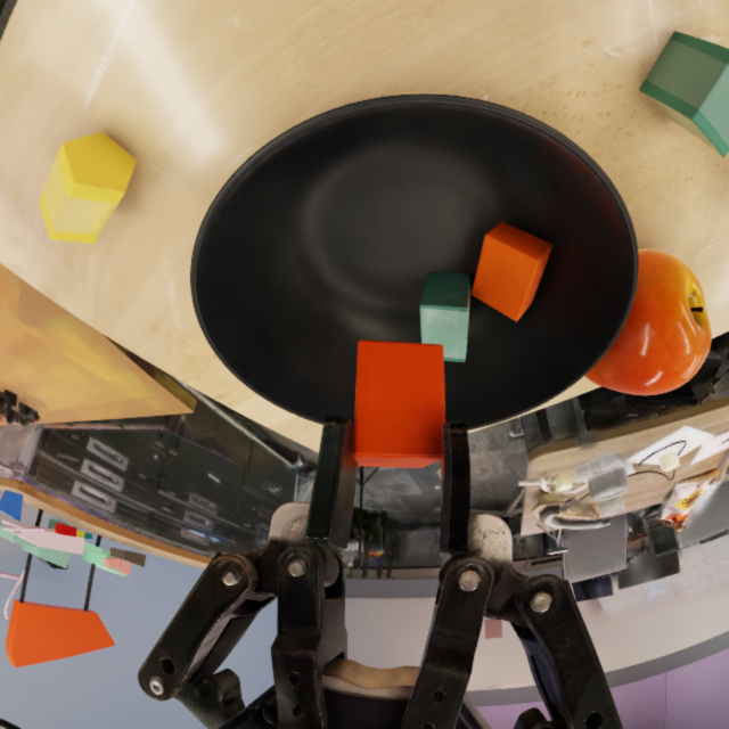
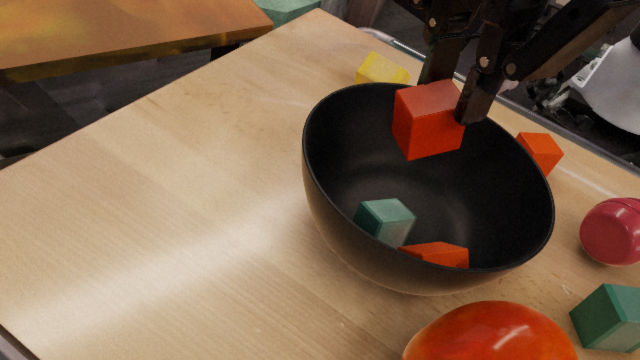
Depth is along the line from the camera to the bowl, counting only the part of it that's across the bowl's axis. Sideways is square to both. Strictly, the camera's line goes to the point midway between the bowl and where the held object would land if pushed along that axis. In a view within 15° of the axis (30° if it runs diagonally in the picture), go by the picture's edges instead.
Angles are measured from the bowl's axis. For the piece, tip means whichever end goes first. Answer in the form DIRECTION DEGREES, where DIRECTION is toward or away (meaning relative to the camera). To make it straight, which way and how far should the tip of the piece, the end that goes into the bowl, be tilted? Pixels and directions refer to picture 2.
toward 11

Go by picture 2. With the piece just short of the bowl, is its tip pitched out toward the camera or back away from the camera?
Back away from the camera

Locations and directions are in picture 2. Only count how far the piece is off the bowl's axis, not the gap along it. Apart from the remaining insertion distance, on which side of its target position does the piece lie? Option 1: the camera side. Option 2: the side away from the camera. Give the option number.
2

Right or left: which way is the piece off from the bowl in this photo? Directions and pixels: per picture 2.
It's off to the left.

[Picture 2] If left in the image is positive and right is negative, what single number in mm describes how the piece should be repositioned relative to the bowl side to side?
-9.0 mm

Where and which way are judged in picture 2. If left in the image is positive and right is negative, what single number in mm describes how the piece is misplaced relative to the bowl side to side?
+9.0 mm

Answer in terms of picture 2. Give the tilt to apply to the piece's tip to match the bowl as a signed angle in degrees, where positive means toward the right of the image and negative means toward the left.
-12°

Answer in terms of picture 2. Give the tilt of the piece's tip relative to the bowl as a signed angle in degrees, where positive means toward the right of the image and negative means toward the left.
+12°

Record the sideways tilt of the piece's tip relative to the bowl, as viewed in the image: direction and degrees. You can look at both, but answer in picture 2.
Right, 12°

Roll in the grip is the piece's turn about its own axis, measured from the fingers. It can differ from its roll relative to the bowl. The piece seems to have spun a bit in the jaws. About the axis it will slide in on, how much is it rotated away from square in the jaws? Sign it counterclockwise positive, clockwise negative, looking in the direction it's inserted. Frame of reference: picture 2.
-12°

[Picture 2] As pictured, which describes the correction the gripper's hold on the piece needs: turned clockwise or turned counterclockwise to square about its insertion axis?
It needs to be turned counterclockwise.
